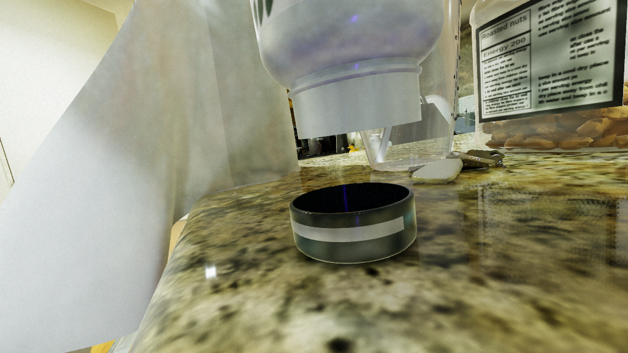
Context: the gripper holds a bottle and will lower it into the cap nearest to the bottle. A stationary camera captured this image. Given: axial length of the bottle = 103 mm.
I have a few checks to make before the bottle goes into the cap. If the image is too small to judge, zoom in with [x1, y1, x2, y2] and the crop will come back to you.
[240, 0, 570, 330]
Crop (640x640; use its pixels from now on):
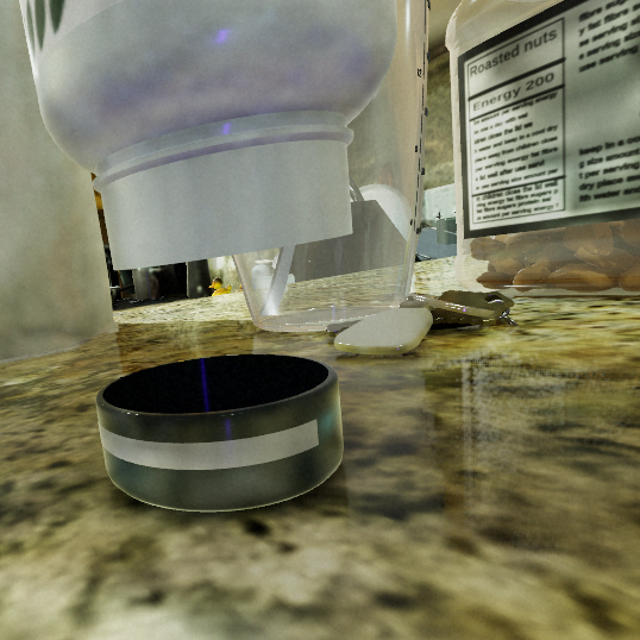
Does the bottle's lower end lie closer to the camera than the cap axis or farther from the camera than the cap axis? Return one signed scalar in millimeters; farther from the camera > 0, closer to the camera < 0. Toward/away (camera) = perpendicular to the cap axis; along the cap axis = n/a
-0.8
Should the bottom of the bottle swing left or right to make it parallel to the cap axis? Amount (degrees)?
1° left
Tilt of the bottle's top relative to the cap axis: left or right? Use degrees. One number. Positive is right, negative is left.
-1
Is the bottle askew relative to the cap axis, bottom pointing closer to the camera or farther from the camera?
farther
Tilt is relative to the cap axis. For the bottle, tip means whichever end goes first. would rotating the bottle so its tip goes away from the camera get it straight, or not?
no
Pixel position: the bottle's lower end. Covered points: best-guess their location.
(227, 251)
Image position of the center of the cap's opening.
(211, 378)
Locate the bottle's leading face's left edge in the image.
(115, 269)
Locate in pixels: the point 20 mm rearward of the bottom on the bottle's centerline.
(211, 119)
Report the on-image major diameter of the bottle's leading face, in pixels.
242
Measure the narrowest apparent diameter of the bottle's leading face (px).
7
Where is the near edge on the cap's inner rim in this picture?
(210, 412)
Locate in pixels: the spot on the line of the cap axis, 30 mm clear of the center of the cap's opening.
(189, 197)
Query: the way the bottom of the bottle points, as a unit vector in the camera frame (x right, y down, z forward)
[0.16, 0.97, 0.19]
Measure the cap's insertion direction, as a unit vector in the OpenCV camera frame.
[0.14, 0.98, 0.14]
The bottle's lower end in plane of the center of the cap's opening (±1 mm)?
no
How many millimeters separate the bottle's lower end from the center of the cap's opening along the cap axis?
20.6 mm
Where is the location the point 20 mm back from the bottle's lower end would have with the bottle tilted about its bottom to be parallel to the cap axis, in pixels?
(212, 120)
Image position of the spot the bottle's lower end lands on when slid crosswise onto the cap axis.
(196, 256)
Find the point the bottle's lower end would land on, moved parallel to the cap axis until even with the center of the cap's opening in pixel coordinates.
(240, 376)
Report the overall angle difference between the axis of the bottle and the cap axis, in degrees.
3
